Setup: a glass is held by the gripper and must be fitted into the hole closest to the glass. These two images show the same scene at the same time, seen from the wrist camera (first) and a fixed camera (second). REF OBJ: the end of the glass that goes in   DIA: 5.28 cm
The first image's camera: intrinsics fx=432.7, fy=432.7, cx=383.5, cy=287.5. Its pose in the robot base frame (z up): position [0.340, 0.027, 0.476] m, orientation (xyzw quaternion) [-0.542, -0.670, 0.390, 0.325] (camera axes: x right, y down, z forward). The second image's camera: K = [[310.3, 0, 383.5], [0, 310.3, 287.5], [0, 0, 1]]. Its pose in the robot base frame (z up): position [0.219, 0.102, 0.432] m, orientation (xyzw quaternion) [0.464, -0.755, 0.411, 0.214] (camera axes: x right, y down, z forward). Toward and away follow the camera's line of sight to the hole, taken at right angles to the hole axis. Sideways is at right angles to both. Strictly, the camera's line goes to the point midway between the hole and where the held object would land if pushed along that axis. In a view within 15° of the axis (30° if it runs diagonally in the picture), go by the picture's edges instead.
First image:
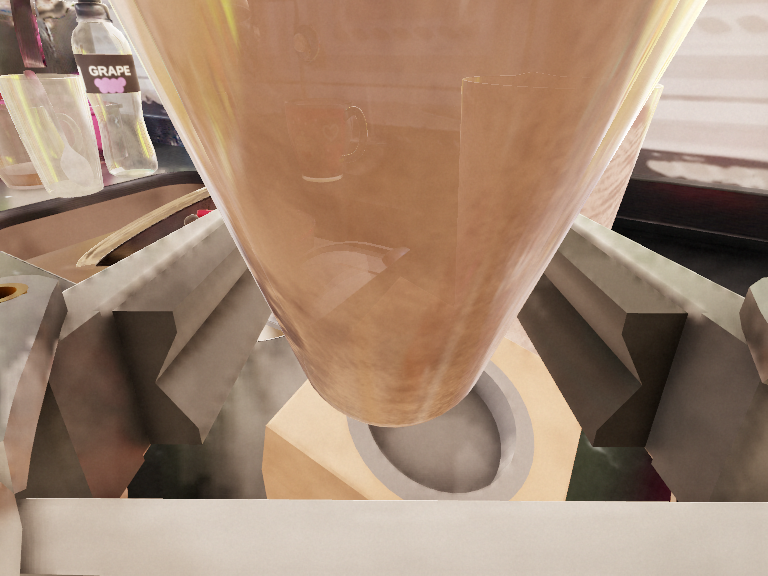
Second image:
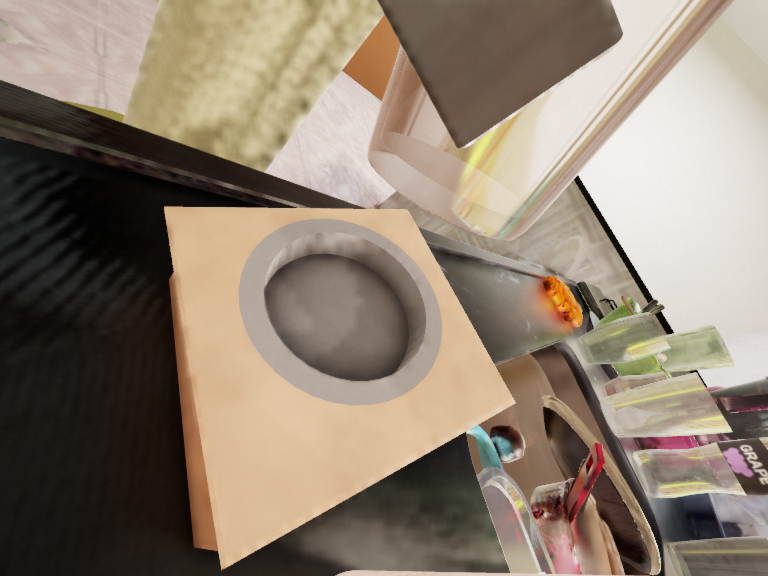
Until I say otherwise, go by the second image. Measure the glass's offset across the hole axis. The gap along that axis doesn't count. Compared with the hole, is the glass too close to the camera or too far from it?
Too far
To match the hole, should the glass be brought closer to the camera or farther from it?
Closer
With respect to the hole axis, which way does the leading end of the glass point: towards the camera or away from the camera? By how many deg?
Towards, 15 deg
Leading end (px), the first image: (392, 340)
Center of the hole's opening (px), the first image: (441, 410)
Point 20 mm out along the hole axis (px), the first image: (462, 379)
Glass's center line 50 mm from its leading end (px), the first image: (395, 211)
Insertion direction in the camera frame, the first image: [-0.23, 0.69, 0.69]
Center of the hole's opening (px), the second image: (353, 297)
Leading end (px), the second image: (443, 193)
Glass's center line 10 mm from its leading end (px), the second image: (461, 161)
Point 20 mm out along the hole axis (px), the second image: (377, 260)
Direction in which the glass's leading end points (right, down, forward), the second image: [-0.40, 0.73, 0.55]
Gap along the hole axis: 33.7 mm
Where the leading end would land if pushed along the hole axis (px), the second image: (394, 259)
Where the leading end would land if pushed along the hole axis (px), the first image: (367, 400)
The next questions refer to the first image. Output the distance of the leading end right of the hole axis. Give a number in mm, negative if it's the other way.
-23.8
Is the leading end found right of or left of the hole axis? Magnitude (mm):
Left, 23.8 mm
